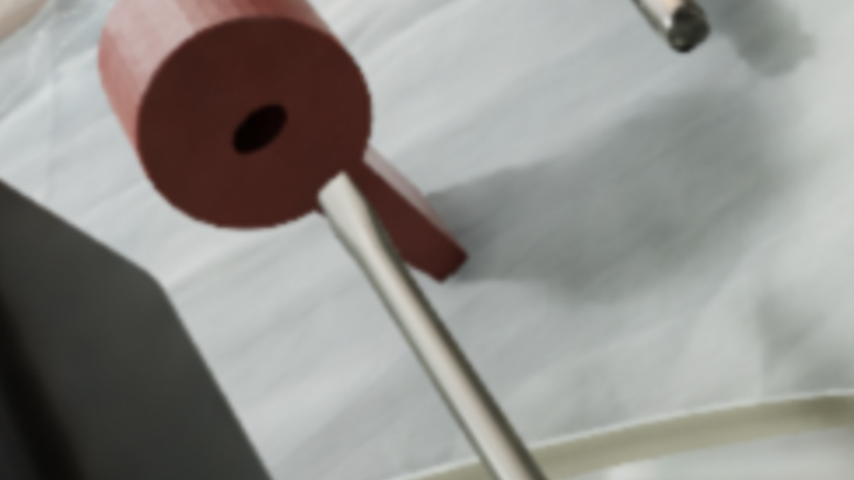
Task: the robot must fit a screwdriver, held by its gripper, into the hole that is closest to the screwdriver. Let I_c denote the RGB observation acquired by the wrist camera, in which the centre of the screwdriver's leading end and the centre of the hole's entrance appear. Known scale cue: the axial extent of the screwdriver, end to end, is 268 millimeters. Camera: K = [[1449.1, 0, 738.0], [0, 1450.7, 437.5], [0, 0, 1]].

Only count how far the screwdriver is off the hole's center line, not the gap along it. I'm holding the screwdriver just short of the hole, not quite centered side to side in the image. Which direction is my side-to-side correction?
Leftward.

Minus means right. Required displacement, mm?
5.8 mm

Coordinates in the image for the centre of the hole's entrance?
[259, 129]

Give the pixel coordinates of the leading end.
[330, 185]

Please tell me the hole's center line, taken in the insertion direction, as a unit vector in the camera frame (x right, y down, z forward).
[-0.51, -0.60, 0.62]

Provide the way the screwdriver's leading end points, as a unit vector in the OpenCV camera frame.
[-0.49, -0.60, 0.64]

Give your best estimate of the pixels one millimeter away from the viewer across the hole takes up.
4.3

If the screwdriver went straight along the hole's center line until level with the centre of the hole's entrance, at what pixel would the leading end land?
[287, 120]

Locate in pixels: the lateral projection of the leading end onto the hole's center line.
[301, 194]

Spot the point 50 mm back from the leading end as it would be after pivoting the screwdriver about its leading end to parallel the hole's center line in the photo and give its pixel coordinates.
[422, 320]

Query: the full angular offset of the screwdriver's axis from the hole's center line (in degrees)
1 deg
